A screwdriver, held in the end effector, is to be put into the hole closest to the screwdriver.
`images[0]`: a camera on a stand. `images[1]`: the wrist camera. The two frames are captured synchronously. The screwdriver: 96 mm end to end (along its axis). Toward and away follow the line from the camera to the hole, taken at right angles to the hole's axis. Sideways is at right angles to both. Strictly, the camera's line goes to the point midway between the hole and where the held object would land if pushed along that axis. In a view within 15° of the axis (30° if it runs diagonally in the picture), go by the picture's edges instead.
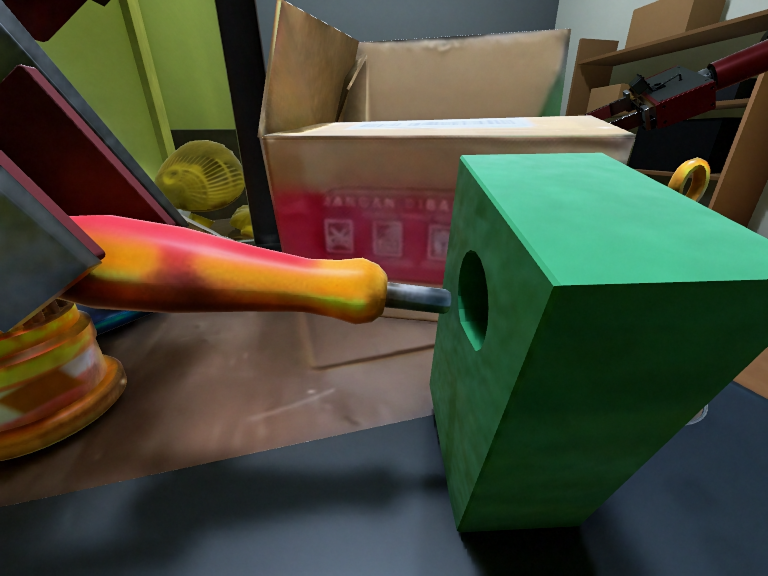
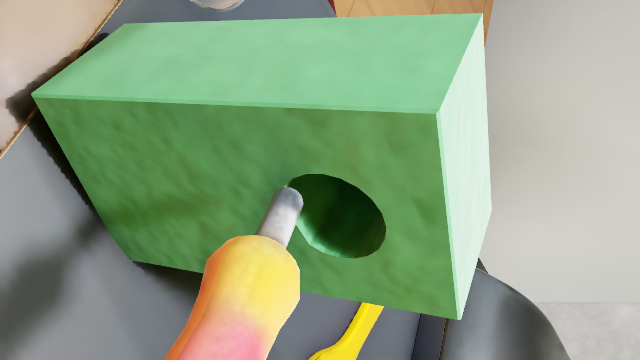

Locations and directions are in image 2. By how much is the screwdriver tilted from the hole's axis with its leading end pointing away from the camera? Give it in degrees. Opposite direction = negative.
7
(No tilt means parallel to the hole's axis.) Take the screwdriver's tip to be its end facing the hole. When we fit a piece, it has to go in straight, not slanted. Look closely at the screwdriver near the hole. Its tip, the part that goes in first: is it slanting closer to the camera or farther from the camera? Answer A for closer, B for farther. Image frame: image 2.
B
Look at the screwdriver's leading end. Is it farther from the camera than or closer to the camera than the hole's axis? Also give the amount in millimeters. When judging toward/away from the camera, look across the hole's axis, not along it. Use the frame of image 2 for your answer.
closer, 2 mm
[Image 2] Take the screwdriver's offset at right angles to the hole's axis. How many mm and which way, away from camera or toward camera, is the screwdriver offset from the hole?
2 mm toward the camera.
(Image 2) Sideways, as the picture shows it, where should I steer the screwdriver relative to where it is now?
Further right
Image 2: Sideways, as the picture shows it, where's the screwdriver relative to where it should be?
Too far left
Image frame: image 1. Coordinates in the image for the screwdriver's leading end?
(447, 301)
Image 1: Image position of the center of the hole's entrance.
(470, 300)
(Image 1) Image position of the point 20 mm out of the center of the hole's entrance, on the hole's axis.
(381, 303)
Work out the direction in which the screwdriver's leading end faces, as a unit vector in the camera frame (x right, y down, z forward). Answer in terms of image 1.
[0.99, 0.12, 0.10]
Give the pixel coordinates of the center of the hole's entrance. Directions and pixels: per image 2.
(331, 218)
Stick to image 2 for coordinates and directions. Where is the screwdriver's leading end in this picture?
(289, 197)
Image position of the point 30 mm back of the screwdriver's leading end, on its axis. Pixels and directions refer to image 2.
(236, 318)
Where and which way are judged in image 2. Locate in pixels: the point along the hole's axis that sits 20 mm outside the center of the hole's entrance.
(290, 293)
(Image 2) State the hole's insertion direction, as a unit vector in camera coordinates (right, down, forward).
[0.38, -0.62, 0.68]
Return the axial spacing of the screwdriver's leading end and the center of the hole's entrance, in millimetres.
3 mm
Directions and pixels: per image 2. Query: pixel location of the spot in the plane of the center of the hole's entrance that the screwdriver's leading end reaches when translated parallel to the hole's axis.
(295, 187)
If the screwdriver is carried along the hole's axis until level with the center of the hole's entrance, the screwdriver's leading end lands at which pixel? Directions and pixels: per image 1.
(460, 301)
